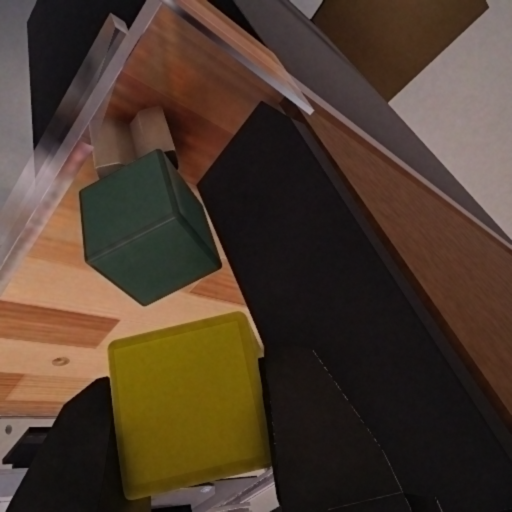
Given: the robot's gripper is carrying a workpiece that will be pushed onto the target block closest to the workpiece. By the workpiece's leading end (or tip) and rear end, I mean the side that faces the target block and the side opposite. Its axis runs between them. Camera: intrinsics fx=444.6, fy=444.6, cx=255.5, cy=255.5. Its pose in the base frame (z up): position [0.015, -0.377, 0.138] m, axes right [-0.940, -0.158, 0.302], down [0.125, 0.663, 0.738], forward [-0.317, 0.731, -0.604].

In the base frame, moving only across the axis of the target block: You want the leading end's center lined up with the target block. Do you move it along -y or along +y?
-y
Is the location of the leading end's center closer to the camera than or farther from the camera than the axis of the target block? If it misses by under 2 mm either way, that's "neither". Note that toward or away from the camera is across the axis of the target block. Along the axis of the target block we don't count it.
farther
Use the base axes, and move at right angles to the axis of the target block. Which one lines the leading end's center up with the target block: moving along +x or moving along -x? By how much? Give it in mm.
6.7 mm +x
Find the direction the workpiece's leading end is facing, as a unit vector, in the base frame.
[-0.02, -0.32, -0.95]
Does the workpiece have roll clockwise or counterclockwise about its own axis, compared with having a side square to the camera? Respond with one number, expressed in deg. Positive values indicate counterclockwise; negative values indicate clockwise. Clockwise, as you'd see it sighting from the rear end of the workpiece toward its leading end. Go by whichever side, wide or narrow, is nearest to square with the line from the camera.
8.9
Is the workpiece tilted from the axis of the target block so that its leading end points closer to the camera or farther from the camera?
closer
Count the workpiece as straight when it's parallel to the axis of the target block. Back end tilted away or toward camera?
away
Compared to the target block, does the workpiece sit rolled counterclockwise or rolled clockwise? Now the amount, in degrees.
11.9 degrees clockwise
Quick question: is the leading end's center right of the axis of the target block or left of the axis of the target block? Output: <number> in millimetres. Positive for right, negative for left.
6.1
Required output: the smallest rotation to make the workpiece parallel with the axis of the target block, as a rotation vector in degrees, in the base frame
[19, -1, 0]
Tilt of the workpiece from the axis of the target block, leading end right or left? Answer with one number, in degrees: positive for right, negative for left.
4.2
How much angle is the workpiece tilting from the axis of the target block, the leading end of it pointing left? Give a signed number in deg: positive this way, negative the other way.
-4.2
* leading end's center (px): (202, 345)
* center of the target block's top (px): (159, 266)
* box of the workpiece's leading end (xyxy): [103, 306, 262, 369]
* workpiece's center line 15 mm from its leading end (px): (212, 405)
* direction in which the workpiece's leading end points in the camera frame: [-0.22, -0.91, 0.34]
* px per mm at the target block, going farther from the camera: 2.2
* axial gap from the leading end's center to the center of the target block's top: 25.9 mm
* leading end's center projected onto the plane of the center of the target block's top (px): (182, 270)
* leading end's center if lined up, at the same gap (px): (176, 344)
